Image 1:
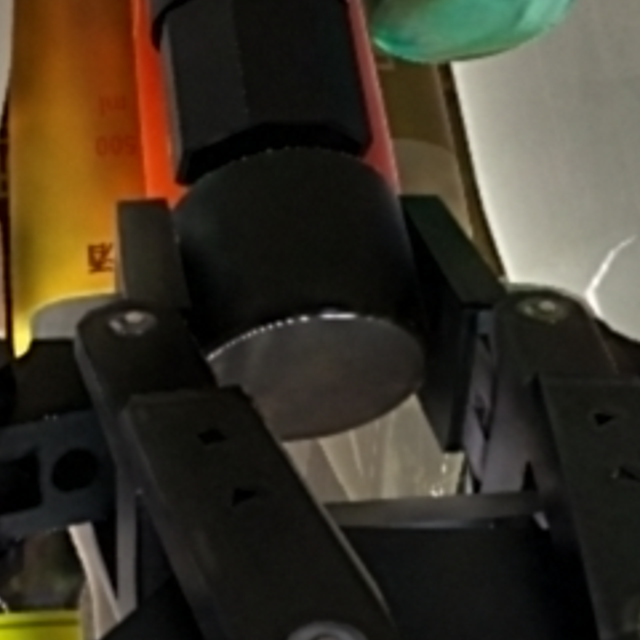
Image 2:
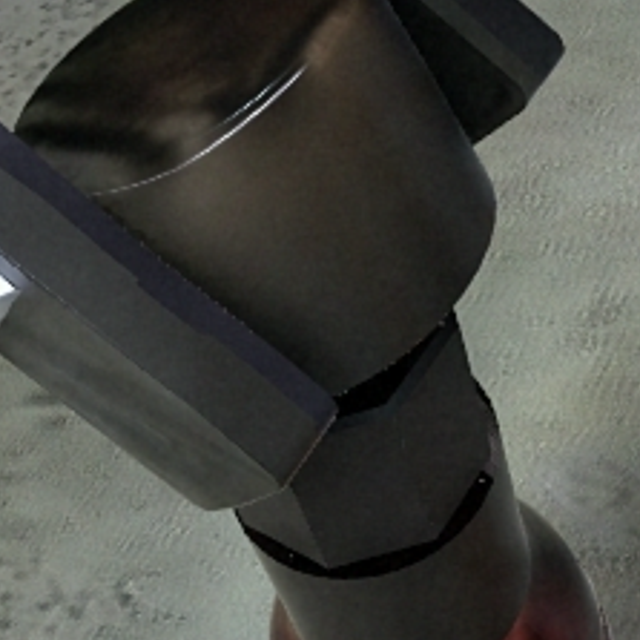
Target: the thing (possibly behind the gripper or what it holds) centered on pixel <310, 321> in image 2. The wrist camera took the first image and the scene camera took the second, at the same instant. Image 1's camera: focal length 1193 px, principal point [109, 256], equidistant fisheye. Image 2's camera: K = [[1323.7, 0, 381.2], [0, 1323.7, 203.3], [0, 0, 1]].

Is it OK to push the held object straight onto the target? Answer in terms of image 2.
Not yet. Swing the held object's rear end 13° to the right and 13° toward the viewer, pivoting on its leading end. Shift the held object 3.0 mm to the left and 2.4 mm away from the viewer. Then push it straight on.
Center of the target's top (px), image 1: [272, 162]
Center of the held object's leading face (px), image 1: [281, 229]
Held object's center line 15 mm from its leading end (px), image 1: [297, 316]
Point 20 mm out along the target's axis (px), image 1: [291, 298]
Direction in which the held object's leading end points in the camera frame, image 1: [-0.06, -0.79, 0.61]
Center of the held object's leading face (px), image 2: [325, 268]
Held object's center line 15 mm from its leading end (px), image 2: [240, 146]
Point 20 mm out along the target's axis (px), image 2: [256, 176]
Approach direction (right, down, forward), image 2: [0.20, 0.68, 0.71]
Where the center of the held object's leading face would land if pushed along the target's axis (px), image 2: [346, 328]
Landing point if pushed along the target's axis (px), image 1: [273, 173]
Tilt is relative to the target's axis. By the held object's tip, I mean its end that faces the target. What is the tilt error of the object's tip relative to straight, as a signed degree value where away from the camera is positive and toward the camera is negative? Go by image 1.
+18°
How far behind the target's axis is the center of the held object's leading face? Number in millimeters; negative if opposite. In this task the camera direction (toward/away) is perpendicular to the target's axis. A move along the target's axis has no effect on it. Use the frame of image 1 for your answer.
3.8
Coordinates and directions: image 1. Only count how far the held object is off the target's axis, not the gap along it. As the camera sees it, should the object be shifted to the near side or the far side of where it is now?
the near side
